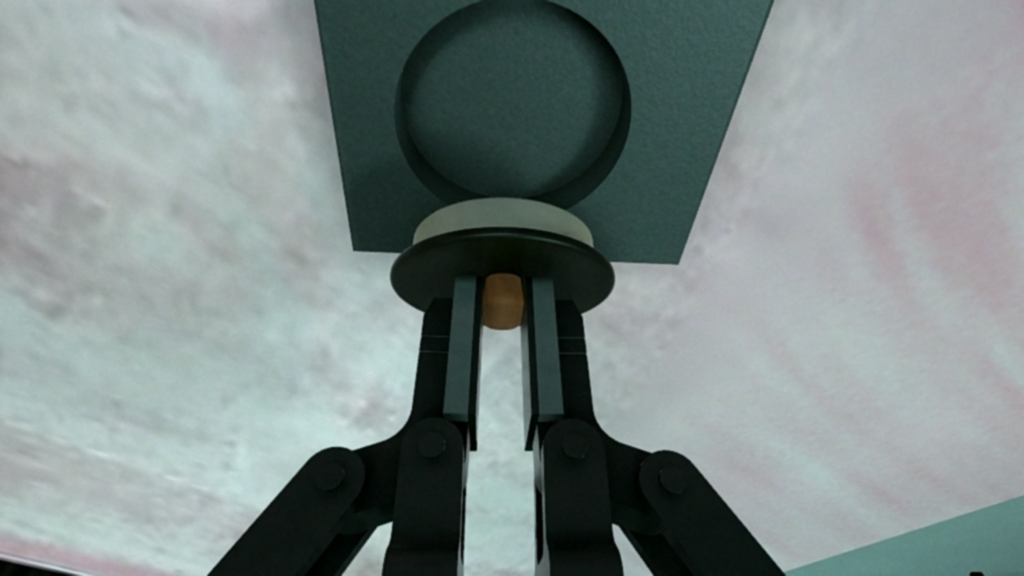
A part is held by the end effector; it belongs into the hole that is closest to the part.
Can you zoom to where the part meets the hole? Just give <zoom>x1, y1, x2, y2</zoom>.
<zoom>330, 0, 830, 500</zoom>
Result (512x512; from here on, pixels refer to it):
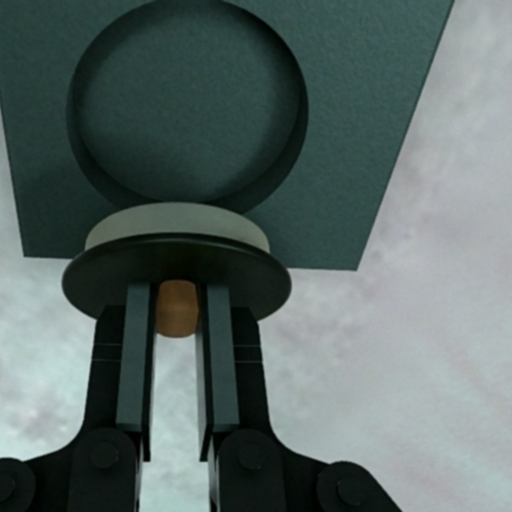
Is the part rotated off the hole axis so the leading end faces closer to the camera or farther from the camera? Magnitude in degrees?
24 degrees closer
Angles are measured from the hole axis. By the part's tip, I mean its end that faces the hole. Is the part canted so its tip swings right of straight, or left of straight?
Right
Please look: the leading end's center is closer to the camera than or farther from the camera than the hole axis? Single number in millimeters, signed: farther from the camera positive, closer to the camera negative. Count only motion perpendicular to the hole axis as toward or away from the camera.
28.6
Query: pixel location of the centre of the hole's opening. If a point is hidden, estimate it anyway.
(187, 128)
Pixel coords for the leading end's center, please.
(177, 250)
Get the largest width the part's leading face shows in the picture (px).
183
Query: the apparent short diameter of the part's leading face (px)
88
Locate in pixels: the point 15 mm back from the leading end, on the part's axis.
(176, 302)
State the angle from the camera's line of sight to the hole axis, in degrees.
26
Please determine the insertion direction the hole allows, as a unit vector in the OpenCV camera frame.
[-0.02, -0.67, 0.74]
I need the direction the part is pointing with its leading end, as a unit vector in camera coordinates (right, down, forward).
[0.00, -0.92, 0.40]
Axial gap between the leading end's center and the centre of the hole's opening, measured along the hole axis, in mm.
13.2 mm
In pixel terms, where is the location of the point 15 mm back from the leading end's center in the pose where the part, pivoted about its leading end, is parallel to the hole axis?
(178, 287)
